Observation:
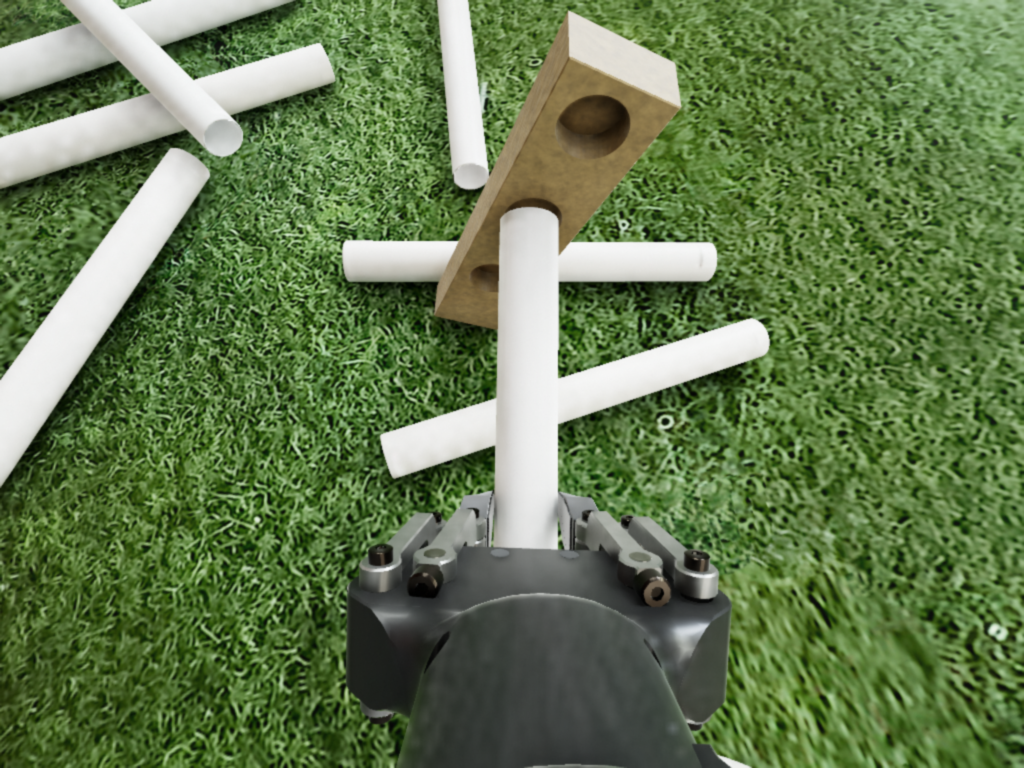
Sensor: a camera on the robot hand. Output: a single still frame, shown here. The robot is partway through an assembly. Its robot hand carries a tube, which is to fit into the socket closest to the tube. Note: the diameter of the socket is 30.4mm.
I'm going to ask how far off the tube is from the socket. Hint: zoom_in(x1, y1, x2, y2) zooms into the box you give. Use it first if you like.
zoom_in(380, 160, 660, 440)
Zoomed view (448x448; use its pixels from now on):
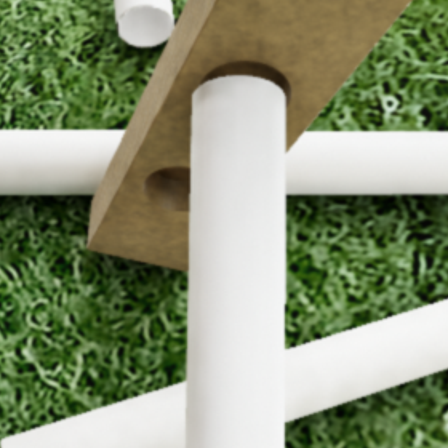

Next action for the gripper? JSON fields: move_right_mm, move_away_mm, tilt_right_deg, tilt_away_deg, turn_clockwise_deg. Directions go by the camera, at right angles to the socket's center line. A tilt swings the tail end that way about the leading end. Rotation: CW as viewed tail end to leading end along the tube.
{"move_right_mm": 1.9, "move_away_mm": 3.4, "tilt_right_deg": -1, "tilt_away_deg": -14, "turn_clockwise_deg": 0}

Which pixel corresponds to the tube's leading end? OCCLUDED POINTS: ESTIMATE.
[238, 98]

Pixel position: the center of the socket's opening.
[244, 95]

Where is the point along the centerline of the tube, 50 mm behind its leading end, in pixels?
[236, 251]

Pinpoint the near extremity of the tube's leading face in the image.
[239, 74]

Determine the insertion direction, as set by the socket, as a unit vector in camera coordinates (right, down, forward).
[0.03, -0.93, 0.37]

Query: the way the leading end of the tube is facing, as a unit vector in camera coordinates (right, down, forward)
[0.02, -0.99, 0.14]

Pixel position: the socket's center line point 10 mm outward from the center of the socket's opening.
[244, 120]

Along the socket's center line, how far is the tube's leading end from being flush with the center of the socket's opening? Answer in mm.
4.3 mm

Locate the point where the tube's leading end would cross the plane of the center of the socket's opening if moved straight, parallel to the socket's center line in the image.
[238, 87]
